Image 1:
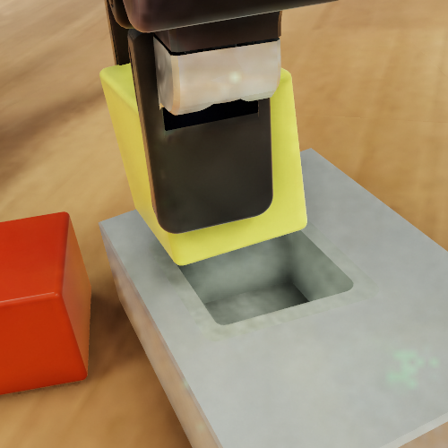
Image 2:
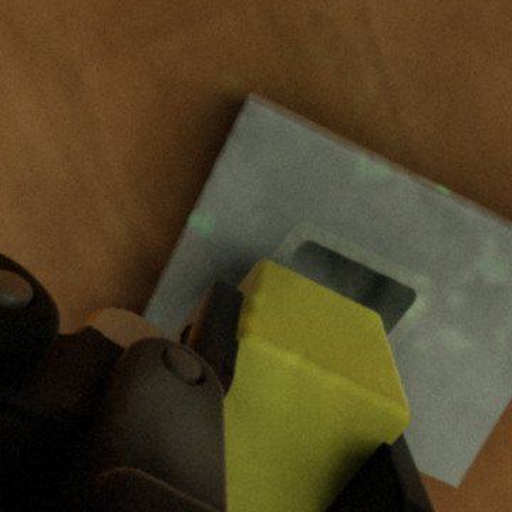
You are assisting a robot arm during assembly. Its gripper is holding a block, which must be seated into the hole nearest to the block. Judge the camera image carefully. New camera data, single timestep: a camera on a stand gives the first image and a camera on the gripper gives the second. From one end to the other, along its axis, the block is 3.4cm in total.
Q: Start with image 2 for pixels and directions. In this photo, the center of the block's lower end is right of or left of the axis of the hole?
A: Left

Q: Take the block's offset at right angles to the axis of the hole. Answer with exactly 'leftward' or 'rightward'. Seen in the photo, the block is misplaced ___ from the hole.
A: leftward

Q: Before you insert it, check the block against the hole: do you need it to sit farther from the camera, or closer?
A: Farther

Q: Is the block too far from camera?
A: No

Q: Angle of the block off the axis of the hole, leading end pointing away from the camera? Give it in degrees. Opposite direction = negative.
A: 1

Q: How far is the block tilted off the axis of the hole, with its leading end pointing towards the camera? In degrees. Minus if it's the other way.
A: -1

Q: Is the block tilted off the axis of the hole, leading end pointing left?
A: No

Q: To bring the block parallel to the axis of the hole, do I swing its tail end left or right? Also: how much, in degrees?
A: Right, 3°
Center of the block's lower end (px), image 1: [216, 217]
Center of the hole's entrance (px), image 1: [255, 265]
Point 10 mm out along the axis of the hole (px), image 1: [251, 229]
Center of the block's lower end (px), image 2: [281, 335]
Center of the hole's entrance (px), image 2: [323, 316]
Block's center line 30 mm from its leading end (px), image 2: [274, 425]
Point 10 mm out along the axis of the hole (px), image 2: [327, 336]
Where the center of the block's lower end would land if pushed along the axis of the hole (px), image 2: [281, 316]
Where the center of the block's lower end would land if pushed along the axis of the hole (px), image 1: [221, 251]

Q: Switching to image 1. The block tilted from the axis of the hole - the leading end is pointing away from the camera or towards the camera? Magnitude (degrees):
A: Towards, 2°

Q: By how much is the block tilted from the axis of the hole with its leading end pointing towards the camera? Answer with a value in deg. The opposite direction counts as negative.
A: 2

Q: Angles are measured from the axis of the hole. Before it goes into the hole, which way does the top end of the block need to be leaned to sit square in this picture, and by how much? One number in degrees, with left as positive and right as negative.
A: -2°

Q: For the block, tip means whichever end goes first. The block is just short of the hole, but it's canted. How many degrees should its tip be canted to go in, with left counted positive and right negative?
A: +2°
